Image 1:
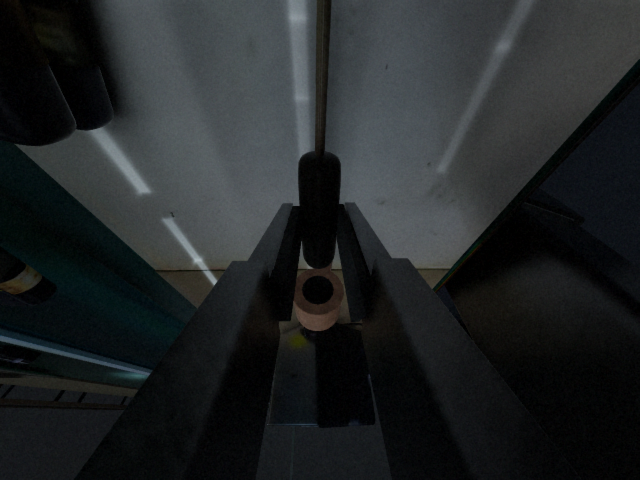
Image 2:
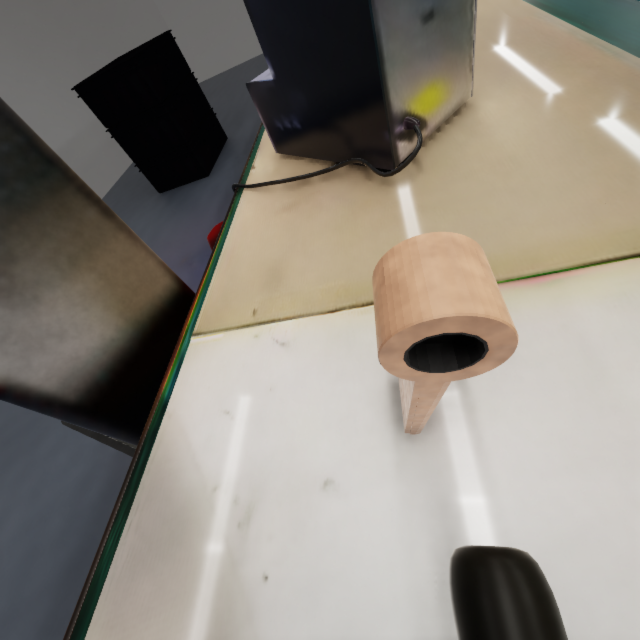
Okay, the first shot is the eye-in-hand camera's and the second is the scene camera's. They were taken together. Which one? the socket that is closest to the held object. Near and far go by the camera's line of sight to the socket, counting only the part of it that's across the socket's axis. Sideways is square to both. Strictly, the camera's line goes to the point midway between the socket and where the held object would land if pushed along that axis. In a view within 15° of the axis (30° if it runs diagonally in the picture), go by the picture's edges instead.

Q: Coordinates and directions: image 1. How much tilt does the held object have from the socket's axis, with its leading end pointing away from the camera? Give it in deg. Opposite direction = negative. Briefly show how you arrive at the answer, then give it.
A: Leading end at (318, 259)
50 mm back along its center line: (319, 167)
If it were straight, that would be at (319, 164)
The difference has a component of 2.1 px nearer to the camera
At about 1.45 px/mm, that's 2.1 / 1.45 = 1.4 mm
Its rear end leans asin(1.4 / 50) = 2° that way, so its leading end points further from the camera
Final answer: 2

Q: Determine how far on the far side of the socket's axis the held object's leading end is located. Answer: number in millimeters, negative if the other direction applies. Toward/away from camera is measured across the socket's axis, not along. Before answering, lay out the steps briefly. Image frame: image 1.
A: Image 1: leading end at (318, 259), socket at (317, 289)
Image 2: leading end at (489, 547), socket at (444, 354)
Let g be the gap along the axis, d the offset away from image 1's camera, and s the offset to the right in image 1
s ≈ 0.4 mm
In image 1 it looks 14.7 mm out along the axis: 0.48 g + 0.88 d = 14.7
In image 2 it looks 34.8 mm out along the axis: 0.88 g + 0.48 d - 0.04 s = 34.8
Solving: g = 43.3 mm, d = -6.9 mm
Final answer: -6.9

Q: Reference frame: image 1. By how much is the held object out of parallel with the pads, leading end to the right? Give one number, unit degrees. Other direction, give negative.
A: -1

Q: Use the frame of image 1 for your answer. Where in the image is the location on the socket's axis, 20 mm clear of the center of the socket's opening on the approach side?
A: (317, 273)

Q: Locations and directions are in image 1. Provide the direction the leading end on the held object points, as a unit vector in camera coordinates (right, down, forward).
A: [-0.01, 0.66, 0.75]

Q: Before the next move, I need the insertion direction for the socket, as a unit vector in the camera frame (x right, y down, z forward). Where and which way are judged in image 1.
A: [-0.01, 0.68, 0.73]

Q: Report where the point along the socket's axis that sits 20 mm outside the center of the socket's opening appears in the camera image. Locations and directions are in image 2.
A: (460, 427)

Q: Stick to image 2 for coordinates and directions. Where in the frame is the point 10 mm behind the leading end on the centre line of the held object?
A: (507, 625)

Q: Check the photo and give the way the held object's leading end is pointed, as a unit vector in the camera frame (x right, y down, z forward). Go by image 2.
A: [0.06, -0.78, 0.62]

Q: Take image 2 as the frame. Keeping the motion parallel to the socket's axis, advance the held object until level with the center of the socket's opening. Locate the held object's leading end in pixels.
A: (442, 342)

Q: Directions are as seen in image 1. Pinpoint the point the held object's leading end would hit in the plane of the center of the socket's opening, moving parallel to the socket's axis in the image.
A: (318, 298)

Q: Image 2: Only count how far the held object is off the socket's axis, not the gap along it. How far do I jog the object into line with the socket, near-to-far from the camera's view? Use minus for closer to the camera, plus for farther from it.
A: +6.7 mm

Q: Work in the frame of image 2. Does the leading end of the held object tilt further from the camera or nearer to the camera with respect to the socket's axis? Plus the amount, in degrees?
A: Further, 2 deg
